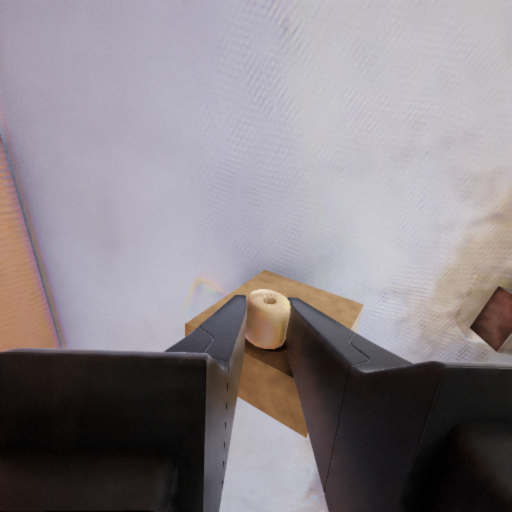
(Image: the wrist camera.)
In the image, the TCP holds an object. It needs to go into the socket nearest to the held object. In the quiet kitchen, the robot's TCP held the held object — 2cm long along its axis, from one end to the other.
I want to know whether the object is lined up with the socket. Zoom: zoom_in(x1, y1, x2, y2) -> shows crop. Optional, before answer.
zoom_in(190, 270, 310, 390)
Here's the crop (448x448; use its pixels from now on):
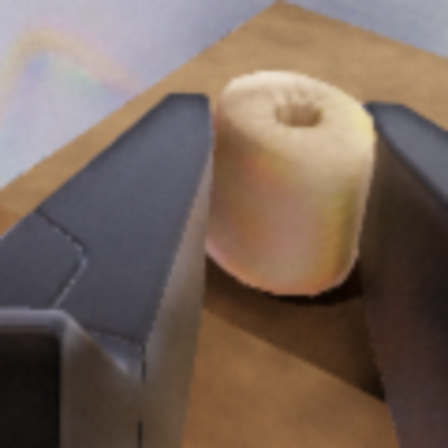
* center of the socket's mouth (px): (290, 259)
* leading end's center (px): (274, 241)
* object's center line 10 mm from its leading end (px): (285, 179)
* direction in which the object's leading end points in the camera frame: [-0.08, 0.76, 0.64]
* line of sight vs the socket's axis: 50.9°
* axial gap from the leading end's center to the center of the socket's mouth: 4.3 mm
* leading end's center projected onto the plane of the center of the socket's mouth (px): (270, 275)
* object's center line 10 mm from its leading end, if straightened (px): (284, 159)
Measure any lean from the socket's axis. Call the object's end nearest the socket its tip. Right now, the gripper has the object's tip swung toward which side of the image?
Left
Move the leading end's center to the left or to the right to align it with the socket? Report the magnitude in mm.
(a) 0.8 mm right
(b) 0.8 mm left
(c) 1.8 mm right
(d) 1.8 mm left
c
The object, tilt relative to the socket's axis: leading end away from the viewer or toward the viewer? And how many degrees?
away, 16.1°
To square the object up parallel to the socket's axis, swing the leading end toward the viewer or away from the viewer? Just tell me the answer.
toward
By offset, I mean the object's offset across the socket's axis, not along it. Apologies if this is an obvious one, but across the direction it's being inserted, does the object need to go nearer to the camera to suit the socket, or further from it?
further
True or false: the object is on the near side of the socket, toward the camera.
True
